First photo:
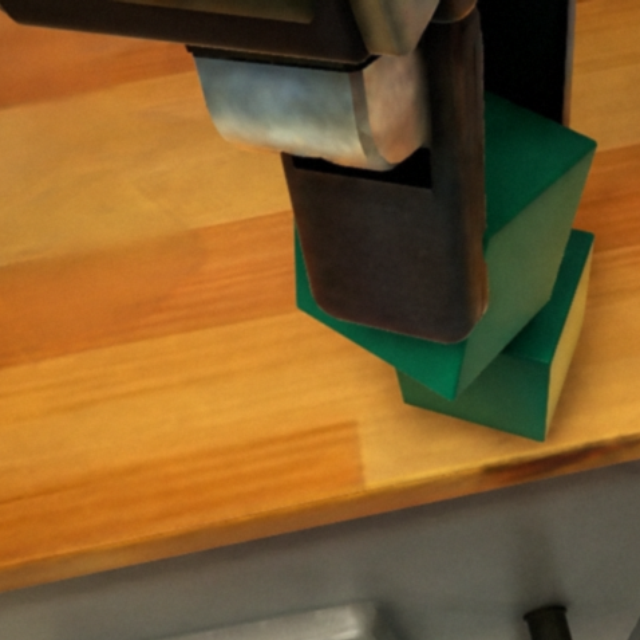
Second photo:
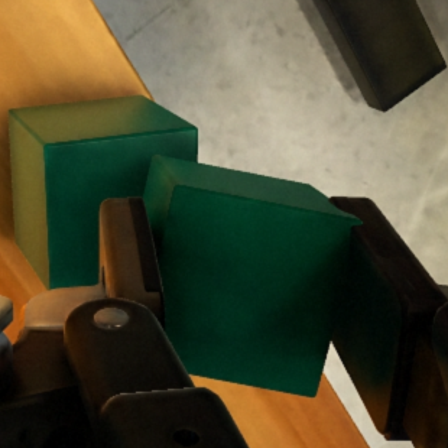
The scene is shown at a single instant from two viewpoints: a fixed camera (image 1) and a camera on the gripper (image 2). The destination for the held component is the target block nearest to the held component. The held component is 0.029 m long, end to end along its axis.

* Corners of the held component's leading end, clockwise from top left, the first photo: (294, 308), (407, 223), (550, 300), (451, 404)
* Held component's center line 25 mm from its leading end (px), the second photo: (241, 286)
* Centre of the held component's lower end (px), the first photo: (427, 304)
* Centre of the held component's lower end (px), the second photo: (213, 246)
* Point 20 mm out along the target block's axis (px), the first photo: (487, 190)
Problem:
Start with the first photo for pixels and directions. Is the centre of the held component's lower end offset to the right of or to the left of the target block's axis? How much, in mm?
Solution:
Left, 10.9 mm
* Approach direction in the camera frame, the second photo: [-0.23, -0.30, 0.93]
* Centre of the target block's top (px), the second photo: (124, 213)
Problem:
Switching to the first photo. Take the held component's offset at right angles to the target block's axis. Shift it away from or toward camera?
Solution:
Away
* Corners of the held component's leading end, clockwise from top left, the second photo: (152, 153), (311, 184), (272, 336), (117, 307)
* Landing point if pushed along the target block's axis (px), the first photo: (431, 331)
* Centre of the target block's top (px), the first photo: (491, 274)
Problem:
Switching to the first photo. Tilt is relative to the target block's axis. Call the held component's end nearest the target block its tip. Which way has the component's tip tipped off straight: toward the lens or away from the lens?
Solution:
Toward the lens, by 10.1°.
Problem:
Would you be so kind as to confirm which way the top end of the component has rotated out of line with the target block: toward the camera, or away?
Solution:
Away
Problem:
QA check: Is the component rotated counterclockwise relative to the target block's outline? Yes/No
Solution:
No
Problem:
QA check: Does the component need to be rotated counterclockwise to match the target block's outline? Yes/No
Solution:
Yes
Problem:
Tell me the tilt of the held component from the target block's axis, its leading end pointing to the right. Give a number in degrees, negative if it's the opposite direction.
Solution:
-12.5
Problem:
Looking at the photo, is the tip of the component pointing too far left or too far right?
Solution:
It's pointing too far left.
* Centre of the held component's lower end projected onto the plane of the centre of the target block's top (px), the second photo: (196, 232)
